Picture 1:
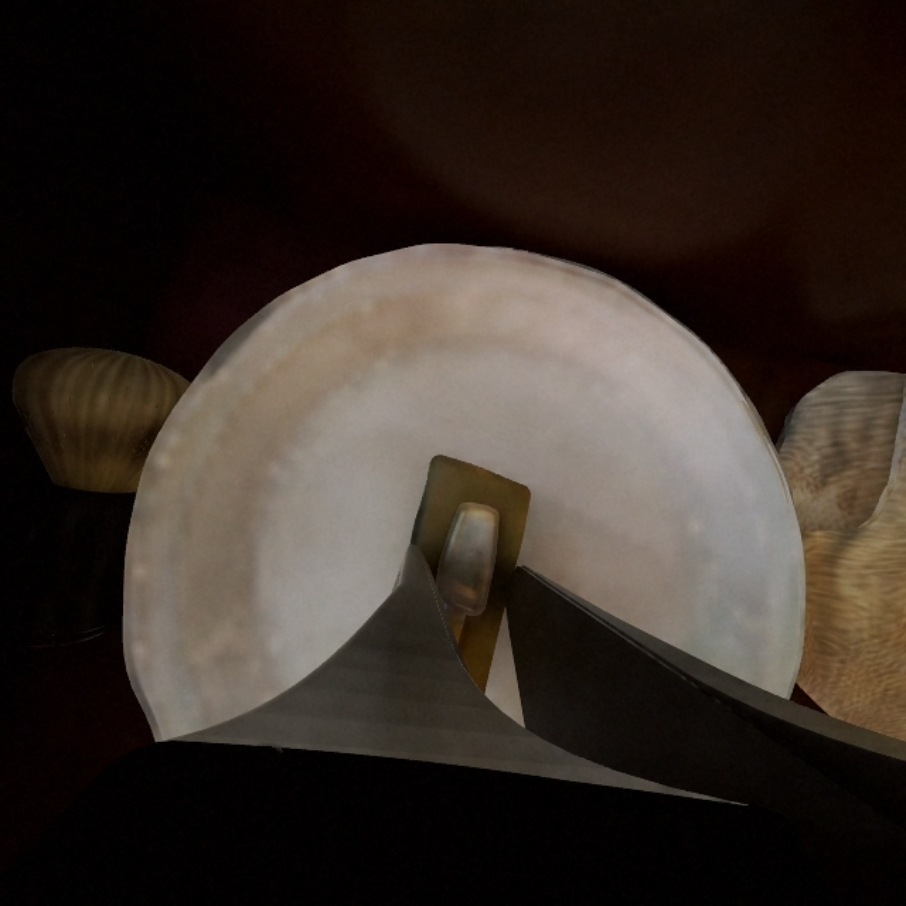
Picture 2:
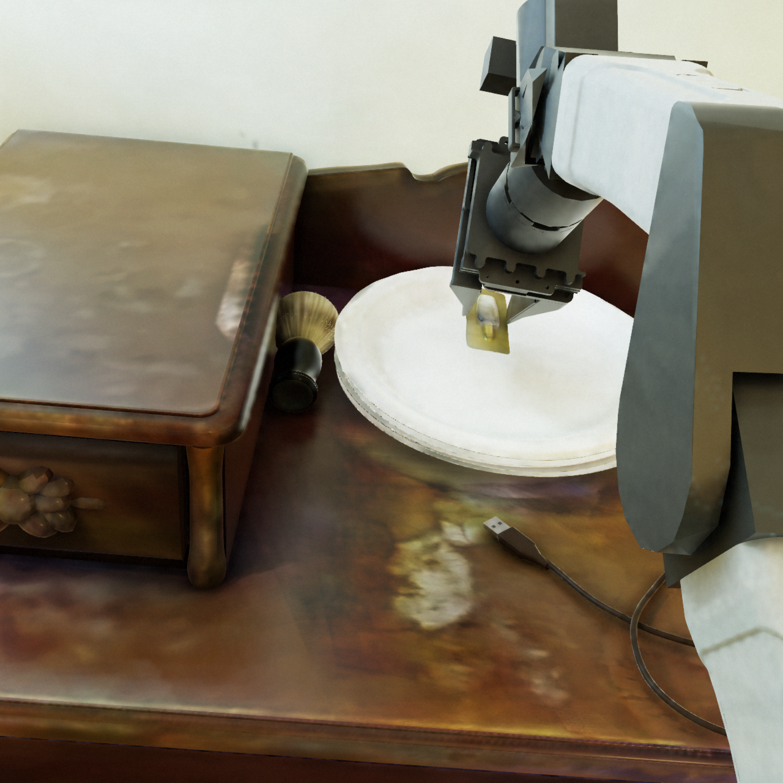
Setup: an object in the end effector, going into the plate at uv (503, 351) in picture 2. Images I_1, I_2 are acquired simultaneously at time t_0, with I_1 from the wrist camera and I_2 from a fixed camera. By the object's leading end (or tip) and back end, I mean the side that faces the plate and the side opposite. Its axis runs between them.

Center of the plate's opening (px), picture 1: [493, 579]
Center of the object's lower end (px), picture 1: [456, 582]
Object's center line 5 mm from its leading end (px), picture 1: [460, 589]
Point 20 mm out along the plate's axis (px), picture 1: [506, 592]
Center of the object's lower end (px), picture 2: [485, 318]
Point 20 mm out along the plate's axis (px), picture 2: [507, 328]
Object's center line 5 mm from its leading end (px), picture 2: [487, 313]
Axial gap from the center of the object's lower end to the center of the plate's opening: 26 mm
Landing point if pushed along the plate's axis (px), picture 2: [480, 348]
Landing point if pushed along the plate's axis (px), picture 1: [448, 566]
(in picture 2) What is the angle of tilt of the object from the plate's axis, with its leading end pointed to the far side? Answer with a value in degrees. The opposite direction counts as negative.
7
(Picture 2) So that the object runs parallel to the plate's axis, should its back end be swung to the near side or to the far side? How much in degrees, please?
Far side, 7°
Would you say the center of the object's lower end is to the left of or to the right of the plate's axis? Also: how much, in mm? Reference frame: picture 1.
Left, 17 mm
